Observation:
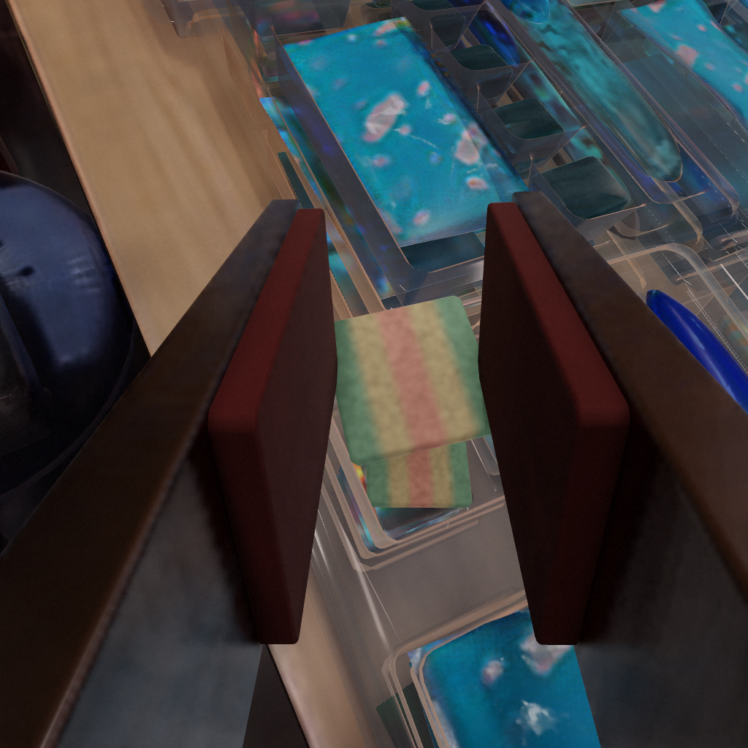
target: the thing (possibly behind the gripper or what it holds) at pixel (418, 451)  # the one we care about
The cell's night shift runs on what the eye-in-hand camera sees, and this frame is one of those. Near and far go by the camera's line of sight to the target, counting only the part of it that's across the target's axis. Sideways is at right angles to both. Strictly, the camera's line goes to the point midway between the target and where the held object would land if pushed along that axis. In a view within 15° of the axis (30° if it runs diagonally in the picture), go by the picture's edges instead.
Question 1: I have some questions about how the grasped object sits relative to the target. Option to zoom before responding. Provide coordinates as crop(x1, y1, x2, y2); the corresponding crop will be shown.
crop(160, 180, 580, 600)
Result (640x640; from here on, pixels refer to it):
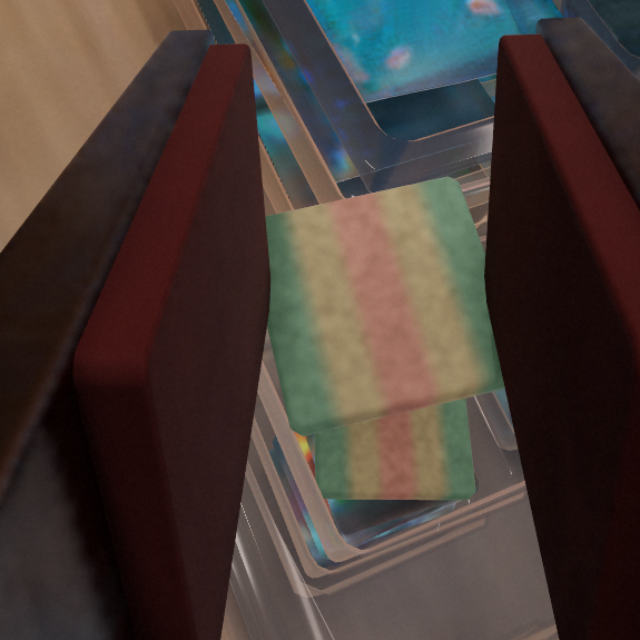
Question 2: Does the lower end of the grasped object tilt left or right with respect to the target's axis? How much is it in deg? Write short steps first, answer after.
Lower end at (379, 306)
10 mm back along its center line: (380, 249)
If it were straight, that would be at (405, 251)
The difference has a component of 23.0 px left
At about 12.22 px/mm, that's 23.0 / 12.22 = 1.9 mm
Its top leans asin(1.9 / 10) = 11° that way, so its lower end points right
Answer: Right, 11°
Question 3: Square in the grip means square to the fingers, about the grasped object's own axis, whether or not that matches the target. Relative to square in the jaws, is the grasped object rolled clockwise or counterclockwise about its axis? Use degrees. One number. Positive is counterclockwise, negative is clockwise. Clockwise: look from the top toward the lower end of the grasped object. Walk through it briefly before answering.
Across its lower end, its midline runs from (269, 331) to (488, 281)
Square in the fingers, that would run from (266, 307) to (493, 304)
So it's rolled about 13° counterclockwise
Answer: 13
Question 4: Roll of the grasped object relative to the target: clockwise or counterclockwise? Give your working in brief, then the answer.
Across its lower end, its midline runs from (269, 331) to (488, 281)
Matched to the target, that would run from (266, 312) to (493, 300)
So it's rolled about 11° counterclockwise
Answer: Counterclockwise
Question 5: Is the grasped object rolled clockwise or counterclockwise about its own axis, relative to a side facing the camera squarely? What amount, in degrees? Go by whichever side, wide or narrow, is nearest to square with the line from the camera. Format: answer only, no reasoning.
Counterclockwise, 15°
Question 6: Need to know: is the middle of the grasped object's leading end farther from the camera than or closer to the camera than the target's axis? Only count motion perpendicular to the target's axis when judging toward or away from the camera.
Closer
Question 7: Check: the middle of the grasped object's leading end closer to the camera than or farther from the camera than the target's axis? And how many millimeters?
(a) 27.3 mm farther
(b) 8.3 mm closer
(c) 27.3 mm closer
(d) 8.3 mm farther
b
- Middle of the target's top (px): (393, 414)
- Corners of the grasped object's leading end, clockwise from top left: (247, 234), (454, 188), (526, 386), (293, 441)
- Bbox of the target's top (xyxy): [312, 336, 479, 496]
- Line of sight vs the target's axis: 24°
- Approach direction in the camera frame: [-0.16, 0.45, 0.88]
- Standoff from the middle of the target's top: 38.0 mm
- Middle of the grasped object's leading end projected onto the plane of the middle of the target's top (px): (316, 438)
